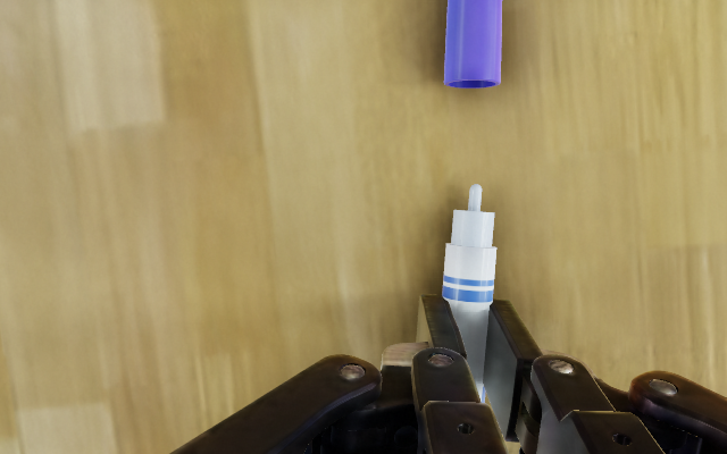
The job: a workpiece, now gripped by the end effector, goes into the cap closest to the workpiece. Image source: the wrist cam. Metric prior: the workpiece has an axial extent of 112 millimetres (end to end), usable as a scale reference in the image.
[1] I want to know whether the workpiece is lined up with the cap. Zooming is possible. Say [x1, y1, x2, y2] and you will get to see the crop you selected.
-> [370, 10, 700, 340]
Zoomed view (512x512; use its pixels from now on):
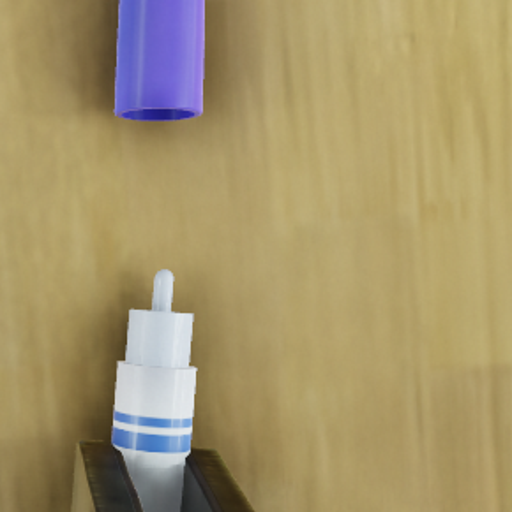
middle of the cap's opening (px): (157, 114)
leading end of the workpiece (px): (164, 269)
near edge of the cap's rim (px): (157, 108)
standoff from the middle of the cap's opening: 26.9 mm
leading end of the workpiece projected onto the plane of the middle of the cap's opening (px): (170, 117)
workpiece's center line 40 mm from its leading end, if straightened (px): (157, 486)

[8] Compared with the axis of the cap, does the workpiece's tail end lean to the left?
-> yes

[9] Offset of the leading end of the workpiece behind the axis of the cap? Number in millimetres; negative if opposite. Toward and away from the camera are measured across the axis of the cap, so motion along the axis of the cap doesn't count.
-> 3.5

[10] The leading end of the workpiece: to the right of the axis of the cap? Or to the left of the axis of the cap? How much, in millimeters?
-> right, 2.2 mm

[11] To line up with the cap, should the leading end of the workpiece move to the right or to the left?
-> left

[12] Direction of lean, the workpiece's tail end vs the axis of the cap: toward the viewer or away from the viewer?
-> toward

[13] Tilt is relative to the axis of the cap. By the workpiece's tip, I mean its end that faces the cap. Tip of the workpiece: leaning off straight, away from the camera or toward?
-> Away
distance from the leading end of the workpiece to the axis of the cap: 4.1 mm
